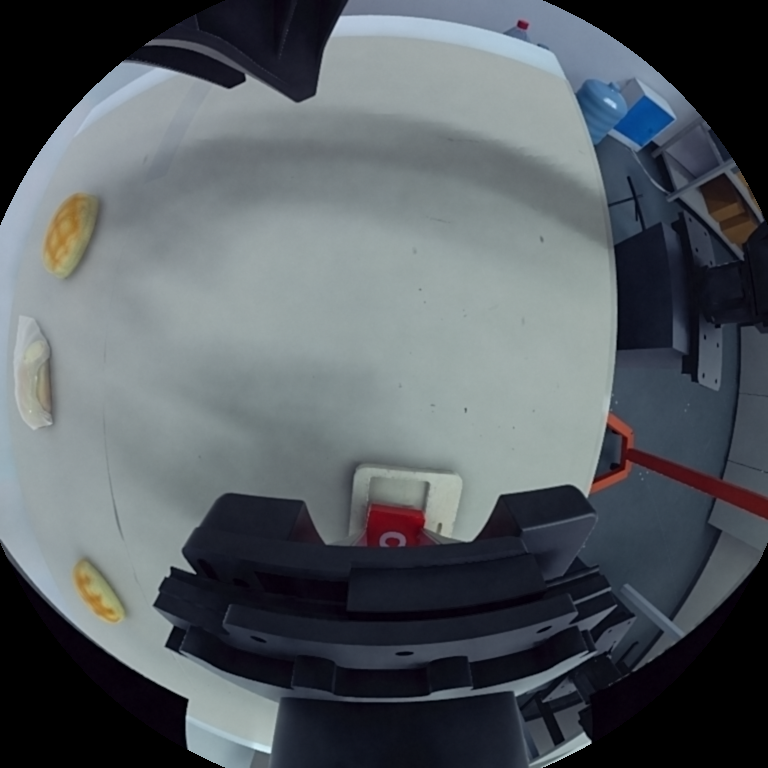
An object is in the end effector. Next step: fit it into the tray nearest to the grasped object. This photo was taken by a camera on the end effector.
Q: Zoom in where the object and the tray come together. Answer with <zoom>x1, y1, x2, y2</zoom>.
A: <zoom>310, 400, 500, 590</zoom>
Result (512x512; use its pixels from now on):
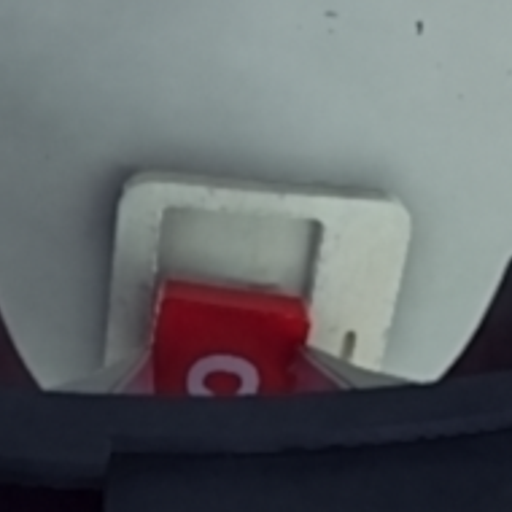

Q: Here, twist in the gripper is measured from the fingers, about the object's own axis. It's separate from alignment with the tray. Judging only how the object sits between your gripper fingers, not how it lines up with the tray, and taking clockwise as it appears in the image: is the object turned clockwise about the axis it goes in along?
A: Yes

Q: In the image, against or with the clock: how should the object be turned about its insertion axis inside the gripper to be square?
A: against the clock

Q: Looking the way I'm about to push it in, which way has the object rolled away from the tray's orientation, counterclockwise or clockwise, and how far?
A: Clockwise, 3.4°.

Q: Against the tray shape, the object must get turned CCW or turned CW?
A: CCW

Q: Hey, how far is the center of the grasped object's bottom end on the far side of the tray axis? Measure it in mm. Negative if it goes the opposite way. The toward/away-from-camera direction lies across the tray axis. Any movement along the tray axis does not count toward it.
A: -1.5
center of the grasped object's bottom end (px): (223, 349)
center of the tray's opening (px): (223, 353)
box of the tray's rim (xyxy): [133, 204, 327, 471]
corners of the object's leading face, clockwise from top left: (162, 276), (309, 296), (278, 412), (141, 394)
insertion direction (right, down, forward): [0.01, -0.06, 1.00]
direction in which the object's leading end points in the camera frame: [0.01, -0.05, 1.00]
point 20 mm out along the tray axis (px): (226, 405)
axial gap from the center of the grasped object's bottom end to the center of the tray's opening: 0.6 mm
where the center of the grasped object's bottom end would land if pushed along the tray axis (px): (223, 347)
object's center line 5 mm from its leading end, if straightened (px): (223, 361)
